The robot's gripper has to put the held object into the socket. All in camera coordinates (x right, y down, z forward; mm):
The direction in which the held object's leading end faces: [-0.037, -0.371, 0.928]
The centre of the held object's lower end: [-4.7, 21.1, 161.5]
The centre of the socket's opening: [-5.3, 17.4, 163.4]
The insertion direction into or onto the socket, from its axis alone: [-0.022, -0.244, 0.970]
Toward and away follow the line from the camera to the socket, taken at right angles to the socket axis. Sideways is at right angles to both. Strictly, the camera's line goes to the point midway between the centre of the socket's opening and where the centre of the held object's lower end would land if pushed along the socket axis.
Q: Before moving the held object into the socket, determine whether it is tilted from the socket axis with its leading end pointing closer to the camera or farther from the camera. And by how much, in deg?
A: 8° closer
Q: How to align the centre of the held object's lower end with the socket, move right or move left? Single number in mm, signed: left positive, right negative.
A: 0.6
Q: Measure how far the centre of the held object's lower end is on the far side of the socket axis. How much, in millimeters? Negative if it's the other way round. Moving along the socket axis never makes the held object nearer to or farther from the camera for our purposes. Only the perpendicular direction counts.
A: 3.1
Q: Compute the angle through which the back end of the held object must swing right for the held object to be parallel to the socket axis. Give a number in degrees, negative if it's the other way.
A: -1
